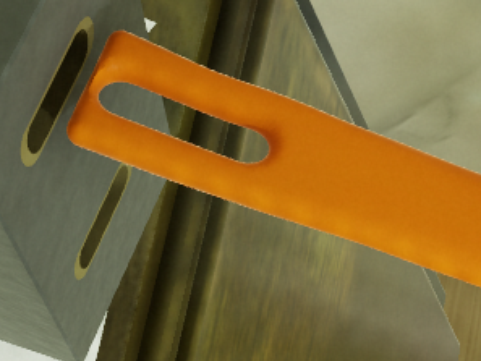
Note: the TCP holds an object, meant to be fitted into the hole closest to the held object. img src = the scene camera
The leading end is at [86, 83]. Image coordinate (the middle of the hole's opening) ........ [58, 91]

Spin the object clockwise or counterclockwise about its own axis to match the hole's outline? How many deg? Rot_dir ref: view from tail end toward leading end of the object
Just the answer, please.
Counterclockwise, 4°

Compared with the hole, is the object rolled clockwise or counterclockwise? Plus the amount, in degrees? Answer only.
Clockwise, 4°

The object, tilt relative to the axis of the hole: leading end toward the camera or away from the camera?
Toward

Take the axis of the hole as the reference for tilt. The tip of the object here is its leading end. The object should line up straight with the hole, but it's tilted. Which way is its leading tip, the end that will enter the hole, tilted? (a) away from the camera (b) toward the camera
b

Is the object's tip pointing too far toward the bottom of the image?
No

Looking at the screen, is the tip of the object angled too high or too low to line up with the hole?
Too high
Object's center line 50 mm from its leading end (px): [372, 193]
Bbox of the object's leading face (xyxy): [62, 27, 109, 138]
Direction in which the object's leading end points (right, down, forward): [-0.93, -0.33, -0.17]
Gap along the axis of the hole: 3.8 mm
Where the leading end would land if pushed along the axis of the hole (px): [64, 76]
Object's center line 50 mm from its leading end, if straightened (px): [374, 181]
